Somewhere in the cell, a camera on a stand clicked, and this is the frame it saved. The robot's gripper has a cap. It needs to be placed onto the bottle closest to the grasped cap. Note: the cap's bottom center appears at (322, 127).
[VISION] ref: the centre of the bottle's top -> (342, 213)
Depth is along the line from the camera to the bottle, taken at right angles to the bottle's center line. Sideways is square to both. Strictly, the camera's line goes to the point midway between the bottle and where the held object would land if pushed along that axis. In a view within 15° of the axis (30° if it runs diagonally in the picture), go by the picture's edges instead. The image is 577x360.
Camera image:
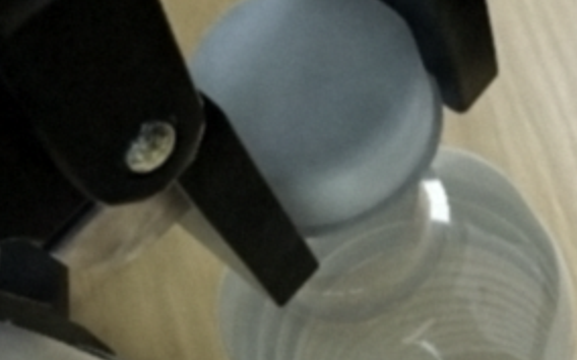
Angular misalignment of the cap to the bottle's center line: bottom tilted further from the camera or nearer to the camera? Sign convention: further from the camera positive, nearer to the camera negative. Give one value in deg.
-1
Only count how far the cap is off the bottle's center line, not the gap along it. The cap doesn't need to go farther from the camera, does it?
Yes, it does.
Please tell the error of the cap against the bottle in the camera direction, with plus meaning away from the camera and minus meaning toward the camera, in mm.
-3.6 mm
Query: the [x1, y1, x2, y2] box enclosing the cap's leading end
[206, 26, 443, 238]
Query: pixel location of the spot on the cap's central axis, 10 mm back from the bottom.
(300, 82)
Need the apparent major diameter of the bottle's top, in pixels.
173 px
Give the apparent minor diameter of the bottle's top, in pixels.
152 px
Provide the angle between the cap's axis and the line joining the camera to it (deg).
34°
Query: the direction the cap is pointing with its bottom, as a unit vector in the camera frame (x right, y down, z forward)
[0.20, 0.44, 0.88]
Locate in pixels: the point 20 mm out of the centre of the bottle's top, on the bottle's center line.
(307, 148)
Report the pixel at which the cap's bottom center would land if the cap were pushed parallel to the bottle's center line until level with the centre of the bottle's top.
(370, 223)
